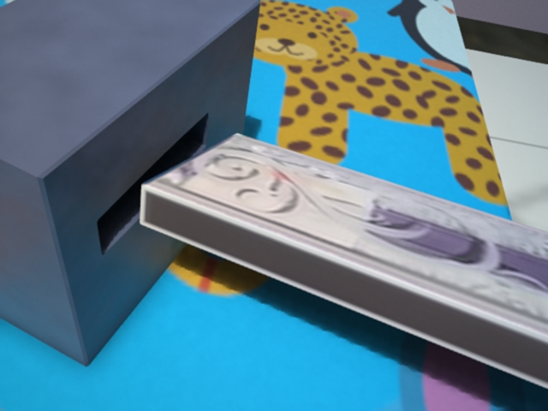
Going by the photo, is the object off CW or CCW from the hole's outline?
It's off 18° CW.

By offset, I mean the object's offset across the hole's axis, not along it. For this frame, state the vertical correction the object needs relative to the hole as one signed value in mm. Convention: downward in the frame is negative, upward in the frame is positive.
-5.3 mm

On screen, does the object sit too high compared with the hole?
Yes

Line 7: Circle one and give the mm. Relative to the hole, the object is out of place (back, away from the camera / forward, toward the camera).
Back, away from the camera, 5.4 mm

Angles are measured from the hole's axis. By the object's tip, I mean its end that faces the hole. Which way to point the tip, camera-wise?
Toward the camera.

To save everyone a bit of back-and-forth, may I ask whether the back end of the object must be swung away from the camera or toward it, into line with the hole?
Away

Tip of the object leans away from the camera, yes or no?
Yes

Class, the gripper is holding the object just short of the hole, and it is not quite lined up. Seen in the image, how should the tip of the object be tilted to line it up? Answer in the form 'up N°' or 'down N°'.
up 4°

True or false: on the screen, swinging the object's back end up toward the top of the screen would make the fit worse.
True
